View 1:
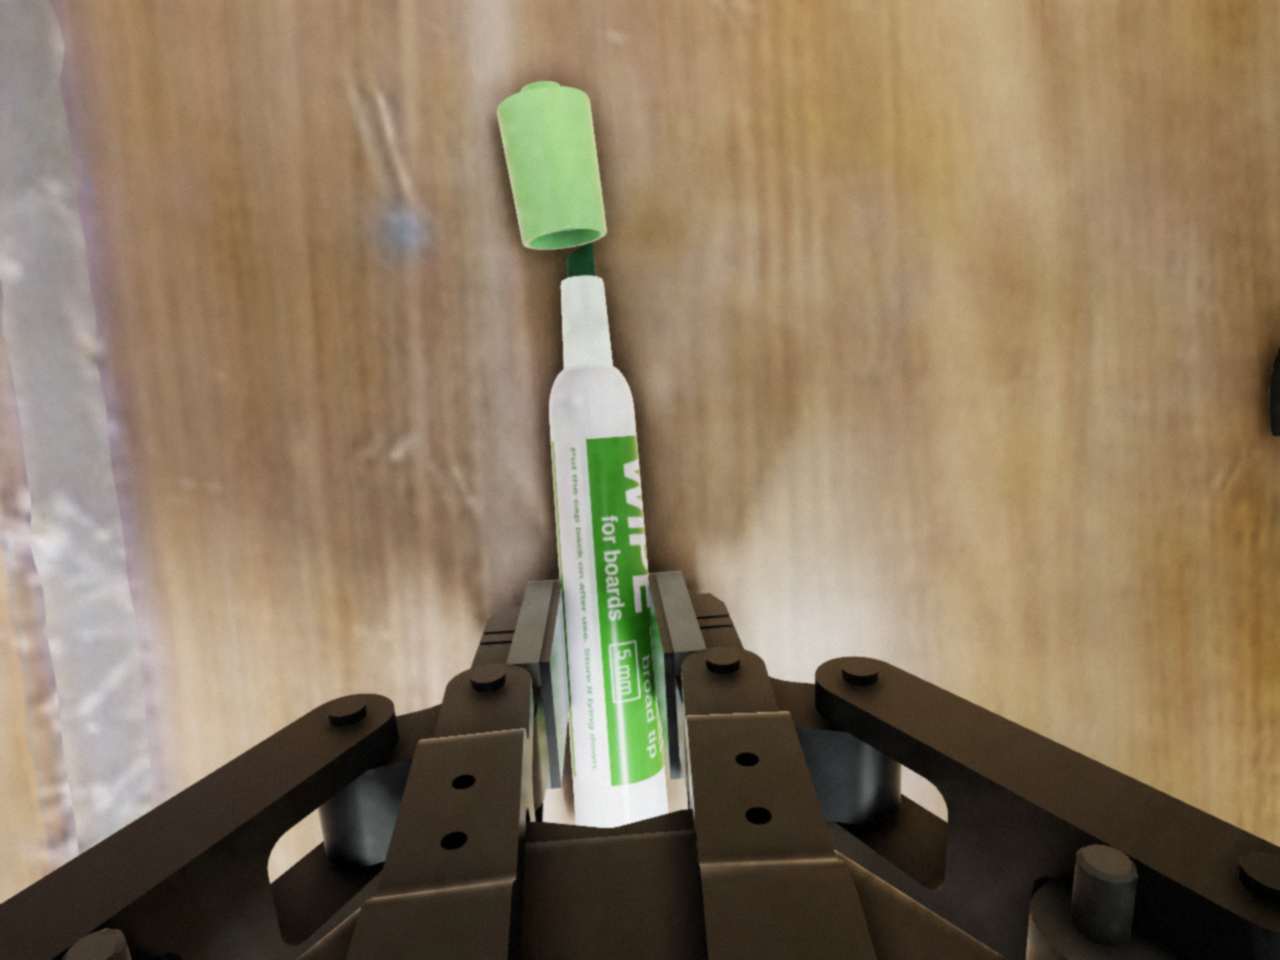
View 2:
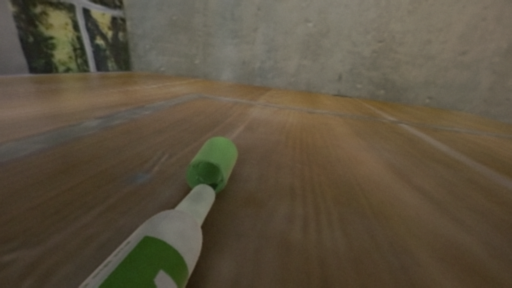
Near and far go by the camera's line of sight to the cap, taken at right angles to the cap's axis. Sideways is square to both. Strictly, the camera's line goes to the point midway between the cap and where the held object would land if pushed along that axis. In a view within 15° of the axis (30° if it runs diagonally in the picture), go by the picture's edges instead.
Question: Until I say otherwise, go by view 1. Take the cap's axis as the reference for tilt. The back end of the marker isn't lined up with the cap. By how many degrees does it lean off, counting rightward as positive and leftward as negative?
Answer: -5°
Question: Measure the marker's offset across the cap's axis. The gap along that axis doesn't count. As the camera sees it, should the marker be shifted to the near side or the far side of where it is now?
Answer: the near side
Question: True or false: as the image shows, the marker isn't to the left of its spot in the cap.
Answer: True
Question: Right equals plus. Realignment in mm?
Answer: -3 mm
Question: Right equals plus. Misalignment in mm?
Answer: 3 mm
